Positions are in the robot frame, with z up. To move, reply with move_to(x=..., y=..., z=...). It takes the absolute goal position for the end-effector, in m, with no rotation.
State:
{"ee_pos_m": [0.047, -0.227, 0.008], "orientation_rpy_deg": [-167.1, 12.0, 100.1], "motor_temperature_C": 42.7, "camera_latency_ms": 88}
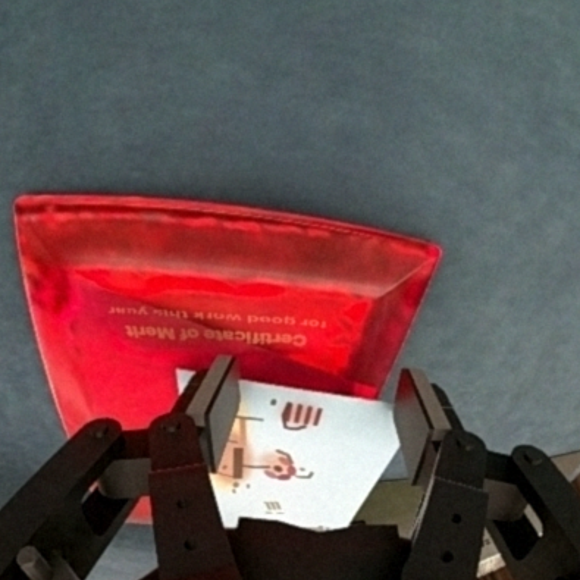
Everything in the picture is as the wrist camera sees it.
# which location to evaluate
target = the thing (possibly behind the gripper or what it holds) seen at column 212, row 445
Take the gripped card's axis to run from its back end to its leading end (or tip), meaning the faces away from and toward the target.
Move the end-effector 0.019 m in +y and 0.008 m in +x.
move_to(x=0.055, y=-0.208, z=0.008)

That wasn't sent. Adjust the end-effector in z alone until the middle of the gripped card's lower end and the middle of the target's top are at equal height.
move_to(x=0.047, y=-0.227, z=-0.007)
